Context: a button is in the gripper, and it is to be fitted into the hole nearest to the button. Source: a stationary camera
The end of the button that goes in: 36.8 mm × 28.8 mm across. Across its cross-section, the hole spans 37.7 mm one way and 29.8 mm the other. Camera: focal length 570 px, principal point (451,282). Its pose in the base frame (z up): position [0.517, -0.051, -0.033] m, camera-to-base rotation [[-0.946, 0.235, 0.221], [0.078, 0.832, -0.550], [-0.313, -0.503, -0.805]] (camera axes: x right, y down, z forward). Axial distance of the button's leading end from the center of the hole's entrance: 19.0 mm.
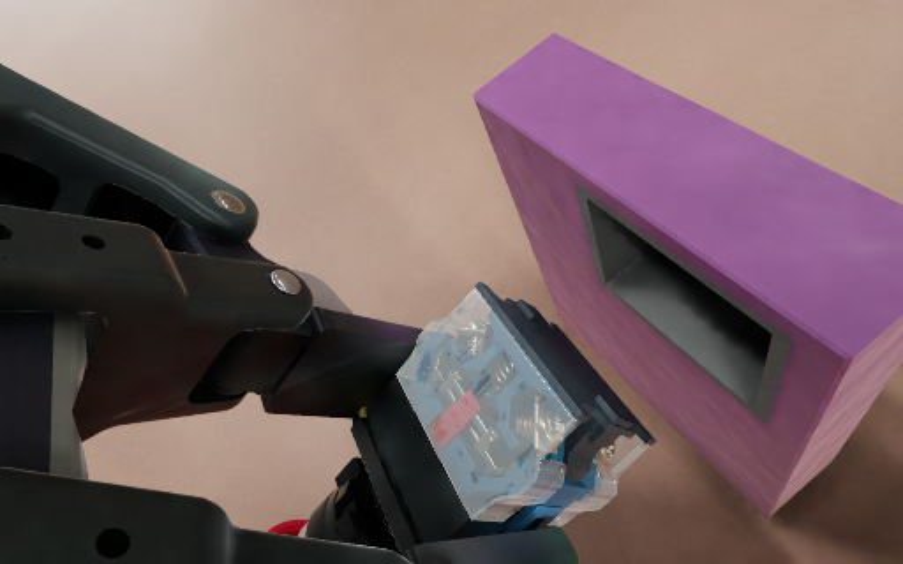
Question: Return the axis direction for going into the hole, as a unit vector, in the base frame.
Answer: [-0.87, -0.50, 0.00]
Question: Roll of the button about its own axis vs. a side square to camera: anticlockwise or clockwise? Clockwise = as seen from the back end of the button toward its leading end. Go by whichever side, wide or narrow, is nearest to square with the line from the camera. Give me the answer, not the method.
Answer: anticlockwise
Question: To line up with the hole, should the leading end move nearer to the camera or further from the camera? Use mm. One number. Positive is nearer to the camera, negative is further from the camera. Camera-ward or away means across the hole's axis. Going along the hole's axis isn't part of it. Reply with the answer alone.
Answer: 2
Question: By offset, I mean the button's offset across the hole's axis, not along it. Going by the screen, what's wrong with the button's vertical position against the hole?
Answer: It's high
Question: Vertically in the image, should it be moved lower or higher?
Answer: Lower
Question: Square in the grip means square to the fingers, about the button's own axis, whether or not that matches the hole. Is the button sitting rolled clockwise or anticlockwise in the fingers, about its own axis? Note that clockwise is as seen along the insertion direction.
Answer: anticlockwise
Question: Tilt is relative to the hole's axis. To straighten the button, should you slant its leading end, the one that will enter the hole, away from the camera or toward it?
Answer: away
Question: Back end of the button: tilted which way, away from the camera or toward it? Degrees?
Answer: Away from the camera, 20°
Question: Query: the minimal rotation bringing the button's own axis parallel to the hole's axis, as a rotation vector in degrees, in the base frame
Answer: [10, -18, 3]
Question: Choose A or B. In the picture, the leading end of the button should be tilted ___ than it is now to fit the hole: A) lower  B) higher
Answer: A
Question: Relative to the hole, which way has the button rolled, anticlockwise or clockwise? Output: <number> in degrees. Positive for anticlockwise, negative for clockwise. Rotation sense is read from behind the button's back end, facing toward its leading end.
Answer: 5
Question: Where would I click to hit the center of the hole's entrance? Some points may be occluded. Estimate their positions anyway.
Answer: (670,303)
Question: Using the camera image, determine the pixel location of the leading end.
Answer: (572,355)
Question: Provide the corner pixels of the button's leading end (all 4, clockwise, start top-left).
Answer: (483,275), (561,321), (661,436), (588,407)
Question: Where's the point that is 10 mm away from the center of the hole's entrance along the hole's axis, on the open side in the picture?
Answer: (627,339)
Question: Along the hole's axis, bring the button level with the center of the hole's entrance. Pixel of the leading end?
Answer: (651,290)
